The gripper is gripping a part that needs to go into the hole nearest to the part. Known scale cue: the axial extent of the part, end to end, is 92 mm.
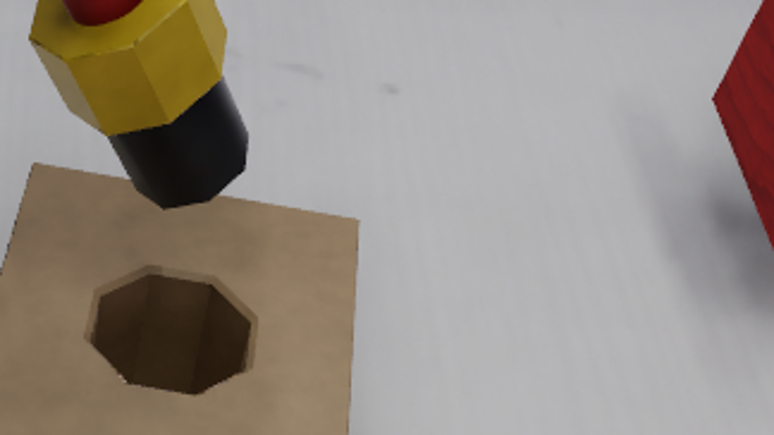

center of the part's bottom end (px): x=193, y=164
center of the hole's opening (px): x=172, y=327
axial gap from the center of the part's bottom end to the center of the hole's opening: 29.1 mm
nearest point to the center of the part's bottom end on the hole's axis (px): x=198, y=181

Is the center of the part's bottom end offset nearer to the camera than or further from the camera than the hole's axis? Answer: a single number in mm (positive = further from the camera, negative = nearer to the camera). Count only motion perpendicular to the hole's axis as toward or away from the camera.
3.4

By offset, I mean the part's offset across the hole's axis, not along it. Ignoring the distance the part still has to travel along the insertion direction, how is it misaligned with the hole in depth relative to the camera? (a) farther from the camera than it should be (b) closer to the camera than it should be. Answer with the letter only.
a

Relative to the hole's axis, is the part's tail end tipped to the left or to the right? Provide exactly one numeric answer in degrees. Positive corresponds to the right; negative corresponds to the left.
-27

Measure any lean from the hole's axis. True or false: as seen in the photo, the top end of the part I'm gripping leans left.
True

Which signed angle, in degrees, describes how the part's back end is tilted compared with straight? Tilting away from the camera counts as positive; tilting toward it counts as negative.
-8°

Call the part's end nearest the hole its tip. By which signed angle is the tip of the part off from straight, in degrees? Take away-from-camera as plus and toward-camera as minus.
+8°
